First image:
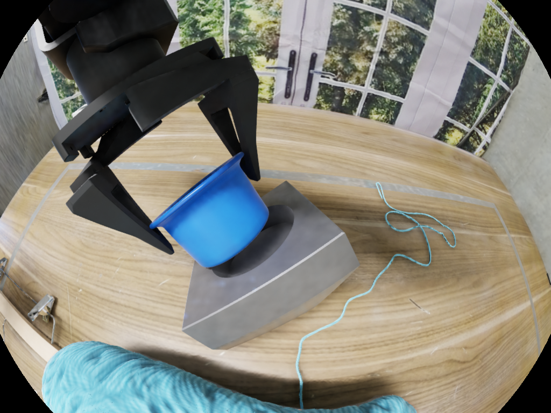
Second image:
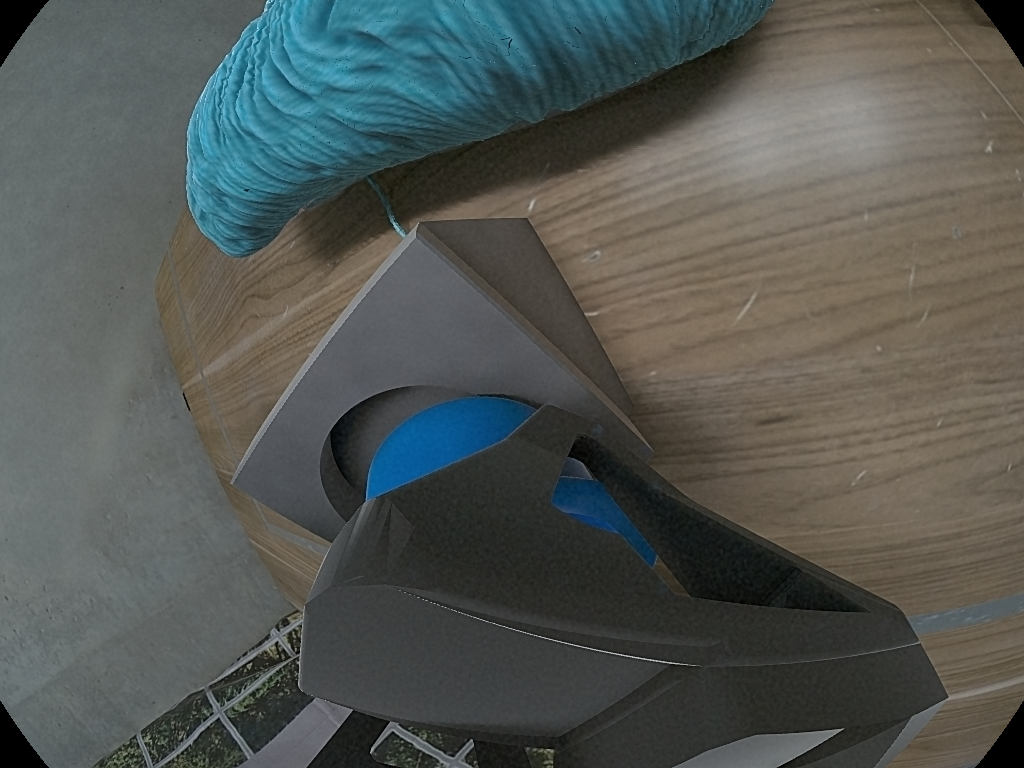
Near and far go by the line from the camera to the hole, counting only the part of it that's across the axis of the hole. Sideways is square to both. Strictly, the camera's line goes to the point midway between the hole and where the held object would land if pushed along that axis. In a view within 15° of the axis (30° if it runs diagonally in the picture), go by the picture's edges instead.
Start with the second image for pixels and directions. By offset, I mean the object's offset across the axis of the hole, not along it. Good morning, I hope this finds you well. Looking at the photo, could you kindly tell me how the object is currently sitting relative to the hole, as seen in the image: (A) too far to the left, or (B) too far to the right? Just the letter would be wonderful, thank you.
B
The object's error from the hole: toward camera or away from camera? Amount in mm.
Toward camera, 1.5 mm.
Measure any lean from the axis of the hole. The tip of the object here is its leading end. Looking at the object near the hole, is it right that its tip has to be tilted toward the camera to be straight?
No
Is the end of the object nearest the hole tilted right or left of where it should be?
left
